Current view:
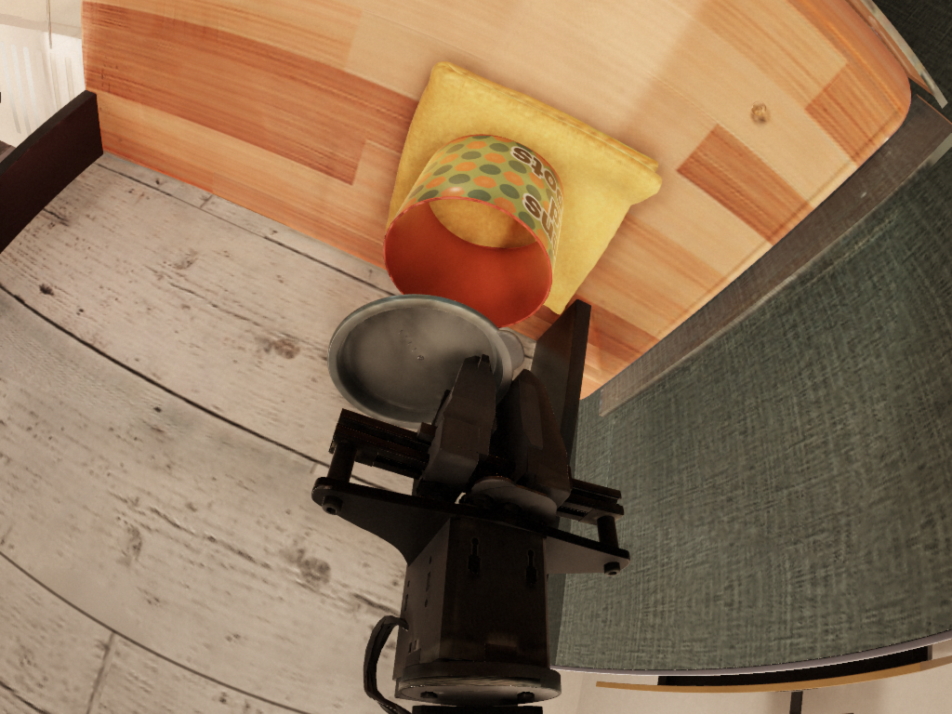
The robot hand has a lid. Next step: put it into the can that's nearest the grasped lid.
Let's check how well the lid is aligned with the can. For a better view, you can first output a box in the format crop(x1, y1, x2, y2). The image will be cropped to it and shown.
crop(250, 190, 600, 540)
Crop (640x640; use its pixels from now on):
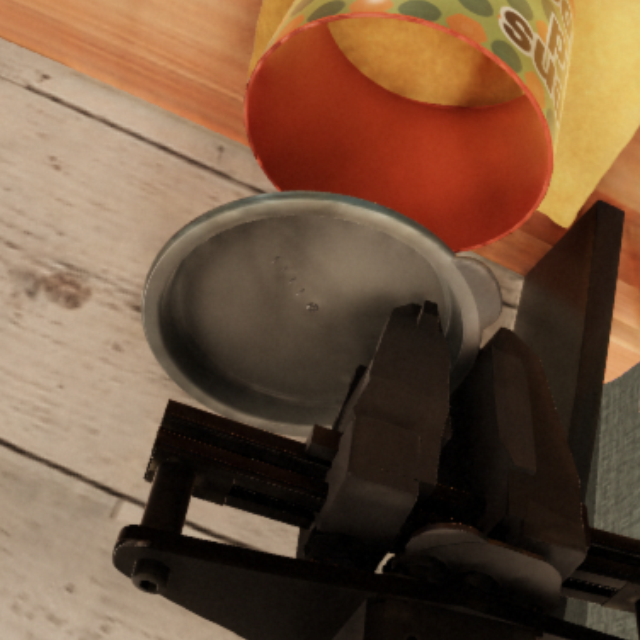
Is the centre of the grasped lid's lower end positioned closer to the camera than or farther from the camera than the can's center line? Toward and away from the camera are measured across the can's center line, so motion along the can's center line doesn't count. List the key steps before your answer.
Leading end at [312, 310], can at [393, 147]
Gap along the axis ≈ 28.7 mm
Pushed straight in, it lands at [350, 208]
Its miss has a component of 71.6 px farther from the camera
Scale that way ≈ 3.32 px/mm
Offset = 71.6 / 3.32 = 21.6 mm
=> Farther
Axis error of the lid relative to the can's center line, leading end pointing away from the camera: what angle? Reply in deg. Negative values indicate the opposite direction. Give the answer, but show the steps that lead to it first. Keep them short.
If it were straight, the lid would be seen about 56° from end-on
It's seen about 45° from end-on
Its rear end leans 56 - 45 = 11° closer to the camera, so its leading end points farther from the camera
=> 11
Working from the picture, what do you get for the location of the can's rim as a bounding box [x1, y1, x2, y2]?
[248, 18, 547, 251]
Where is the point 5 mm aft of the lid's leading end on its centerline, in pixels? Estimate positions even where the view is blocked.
[310, 328]
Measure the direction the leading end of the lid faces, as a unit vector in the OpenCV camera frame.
[-0.02, -0.70, 0.72]
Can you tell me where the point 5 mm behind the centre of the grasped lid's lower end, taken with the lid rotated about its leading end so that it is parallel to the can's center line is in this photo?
[304, 330]
